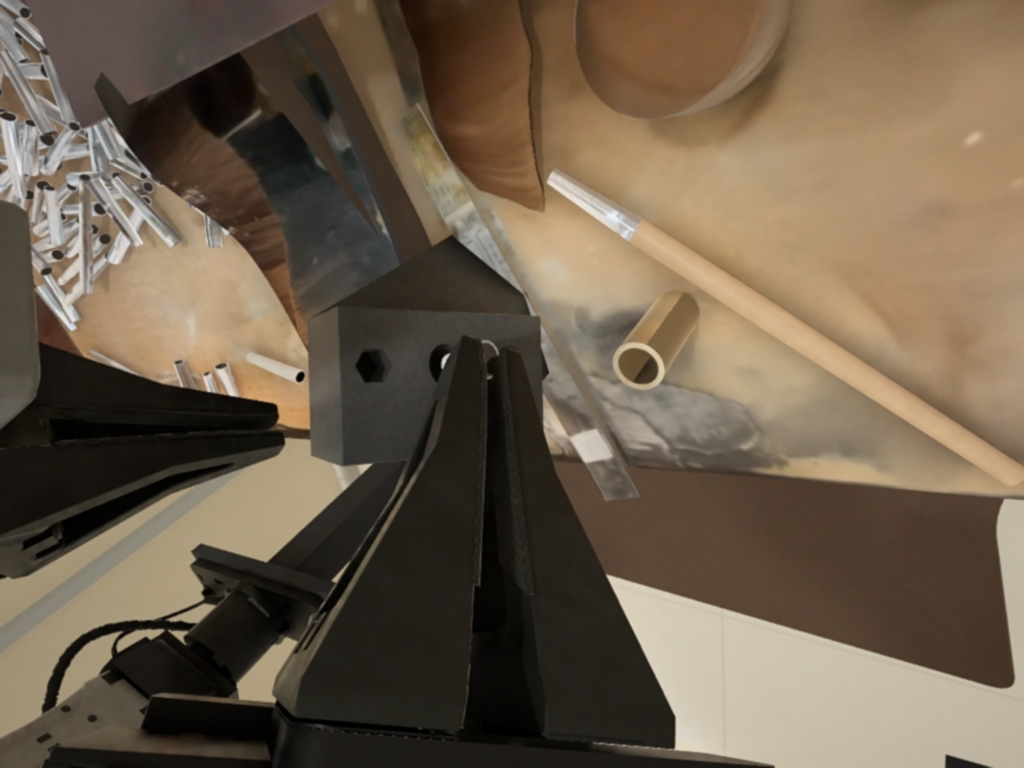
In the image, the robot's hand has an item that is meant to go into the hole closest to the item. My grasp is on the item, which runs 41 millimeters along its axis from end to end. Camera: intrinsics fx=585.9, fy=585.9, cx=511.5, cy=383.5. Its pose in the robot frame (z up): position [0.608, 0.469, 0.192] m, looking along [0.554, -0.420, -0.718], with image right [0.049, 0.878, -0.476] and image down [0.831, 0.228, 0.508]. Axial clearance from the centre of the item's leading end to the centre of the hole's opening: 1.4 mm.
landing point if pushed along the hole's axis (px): (447, 365)
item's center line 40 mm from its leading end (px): (485, 359)

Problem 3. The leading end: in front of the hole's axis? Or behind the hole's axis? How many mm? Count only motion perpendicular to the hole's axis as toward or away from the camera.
behind, 0.4 mm

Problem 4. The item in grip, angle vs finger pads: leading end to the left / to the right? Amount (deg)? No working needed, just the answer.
left, 0.1°

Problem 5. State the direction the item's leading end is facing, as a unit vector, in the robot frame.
[0.51, -0.67, -0.54]
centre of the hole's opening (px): (445, 365)

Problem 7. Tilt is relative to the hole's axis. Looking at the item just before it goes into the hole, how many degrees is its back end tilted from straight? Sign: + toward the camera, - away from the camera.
+14.7°
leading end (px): (449, 365)

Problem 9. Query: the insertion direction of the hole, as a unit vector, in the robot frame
[0.46, -0.82, -0.34]

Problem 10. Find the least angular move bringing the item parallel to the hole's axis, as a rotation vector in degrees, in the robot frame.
[-12, -4, -7]
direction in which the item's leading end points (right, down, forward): [-0.30, 0.00, 0.95]
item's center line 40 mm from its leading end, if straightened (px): (526, 357)
